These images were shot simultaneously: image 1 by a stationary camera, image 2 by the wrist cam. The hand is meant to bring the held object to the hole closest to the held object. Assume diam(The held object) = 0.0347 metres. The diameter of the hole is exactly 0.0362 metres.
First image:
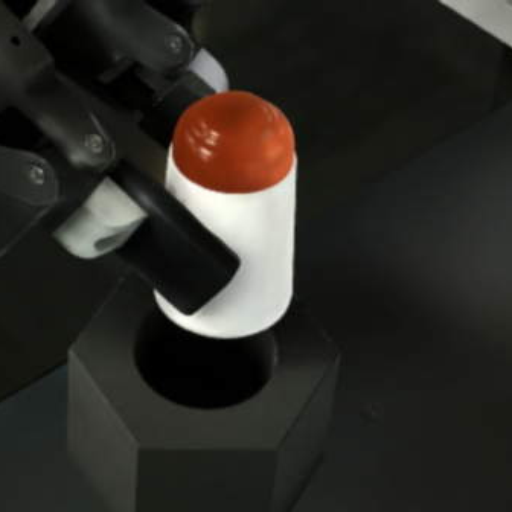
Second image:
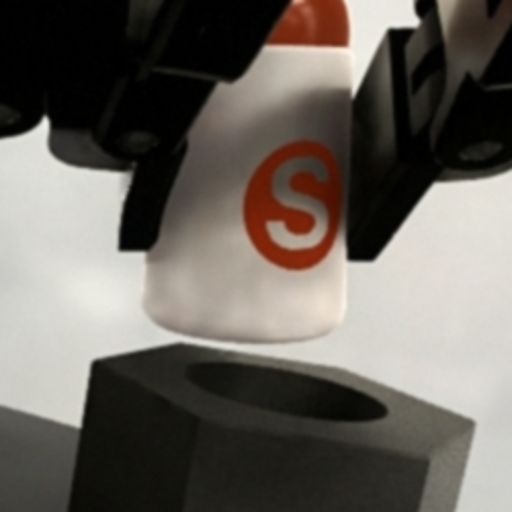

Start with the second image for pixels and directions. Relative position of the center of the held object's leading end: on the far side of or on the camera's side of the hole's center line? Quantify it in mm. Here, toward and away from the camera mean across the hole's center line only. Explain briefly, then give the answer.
The second image: bottom at [239, 322], hole at [282, 389]
The first image: bottom at [222, 295], hole at [205, 350]
Let g be the gap along the axis, d the offset away from the second image's camera, and s the offset to the right in the second image
s ≈ -9.4 mm
In the second image it looks 9.9 mm out along the axis: 0.98 g + 0.21 d + 0.01 s = 9.9
In the first image it looks 3.0 mm across the axis (right is positive): 0.83 d - 0.56 s = 3.0
Solving: g = 10.8 mm, d = -2.7 mm
=> Camera's side, 2.7 mm

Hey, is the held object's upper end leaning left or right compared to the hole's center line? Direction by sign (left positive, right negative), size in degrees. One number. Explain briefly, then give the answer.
Bottom at [239, 322]
30 mm back along its center line: [250, 148]
If it were straight, that would be at [272, 150]
The difference has a component of 20.8 px left
At about 6.05 px/mm, that's 20.8 / 6.05 = 3.4 mm
Its upper end leans asin(3.4 / 30) = 7° that way, so its bottom points right
=> +7

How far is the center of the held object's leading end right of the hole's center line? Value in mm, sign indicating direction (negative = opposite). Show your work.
Bottom at [239, 322], hole at [282, 389]
Gap along the axis ≈ 10.7 mm
Pushed straight in, it lands at [228, 381]
Its miss has a component of 54.4 px left
Scale that way ≈ 5.78 px/mm
Offset = 54.4 / 5.78 = 9.4 mm
=> -9.4

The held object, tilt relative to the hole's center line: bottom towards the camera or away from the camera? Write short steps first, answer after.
If it were straight, the held object would be seen about 81° from end-on
It's seen about 76° from end-on
Its upper end leans 81 - 76 = 5° towards the camera, so its bottom points away from the camera
=> Away
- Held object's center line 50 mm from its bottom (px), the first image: [233, 141]
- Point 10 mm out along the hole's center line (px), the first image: [207, 326]
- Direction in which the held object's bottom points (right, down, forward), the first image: [-0.06, 0.73, 0.68]
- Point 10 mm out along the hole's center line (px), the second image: [293, 334]
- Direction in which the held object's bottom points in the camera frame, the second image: [-0.01, 0.97, 0.25]
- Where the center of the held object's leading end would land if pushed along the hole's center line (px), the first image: [219, 322]
